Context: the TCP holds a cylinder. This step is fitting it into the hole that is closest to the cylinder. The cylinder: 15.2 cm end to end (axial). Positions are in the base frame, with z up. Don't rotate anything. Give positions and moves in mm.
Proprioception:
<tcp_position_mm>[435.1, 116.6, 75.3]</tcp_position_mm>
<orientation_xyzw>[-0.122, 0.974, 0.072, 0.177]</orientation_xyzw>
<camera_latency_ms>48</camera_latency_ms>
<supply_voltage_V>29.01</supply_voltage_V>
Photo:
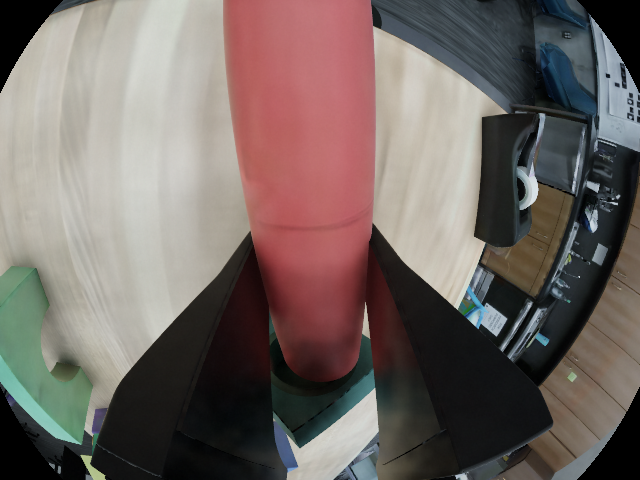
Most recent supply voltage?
29.01 V
